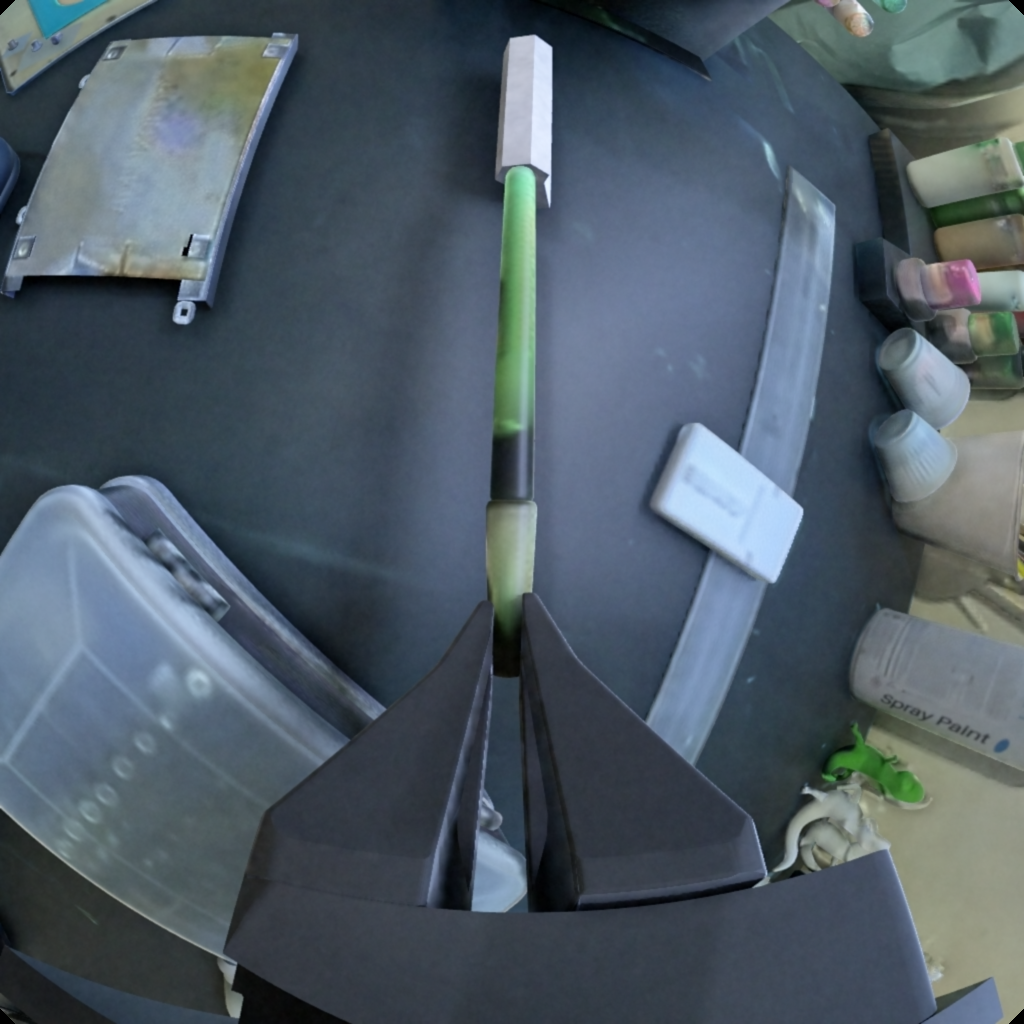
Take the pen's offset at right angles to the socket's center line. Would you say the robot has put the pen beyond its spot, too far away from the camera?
No

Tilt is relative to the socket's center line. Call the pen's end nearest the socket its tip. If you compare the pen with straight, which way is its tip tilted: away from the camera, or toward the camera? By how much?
Away from the camera, 7 degrees
